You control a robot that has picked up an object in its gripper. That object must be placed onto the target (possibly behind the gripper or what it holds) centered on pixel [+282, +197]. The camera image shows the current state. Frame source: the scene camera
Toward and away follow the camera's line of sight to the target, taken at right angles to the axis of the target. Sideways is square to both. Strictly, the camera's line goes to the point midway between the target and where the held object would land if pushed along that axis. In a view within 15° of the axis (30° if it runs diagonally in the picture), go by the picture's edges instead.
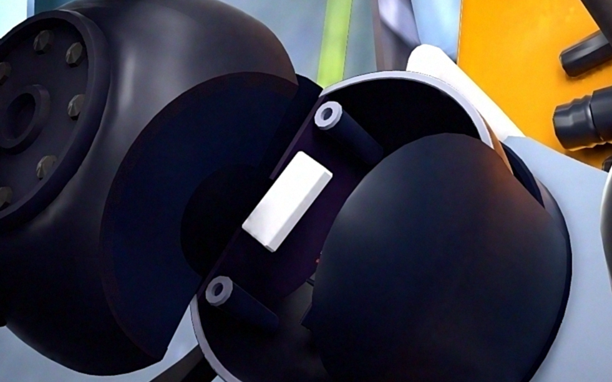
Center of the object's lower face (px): (150, 185)
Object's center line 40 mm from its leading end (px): (36, 125)
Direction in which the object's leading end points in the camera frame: [0.63, 0.37, 0.69]
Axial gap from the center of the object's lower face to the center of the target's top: 43.0 mm
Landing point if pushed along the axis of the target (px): (249, 255)
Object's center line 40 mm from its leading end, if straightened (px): (44, 111)
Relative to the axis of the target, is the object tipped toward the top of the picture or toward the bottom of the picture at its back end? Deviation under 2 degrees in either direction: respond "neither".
Down
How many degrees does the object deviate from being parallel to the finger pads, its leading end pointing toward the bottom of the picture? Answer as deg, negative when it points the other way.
-1
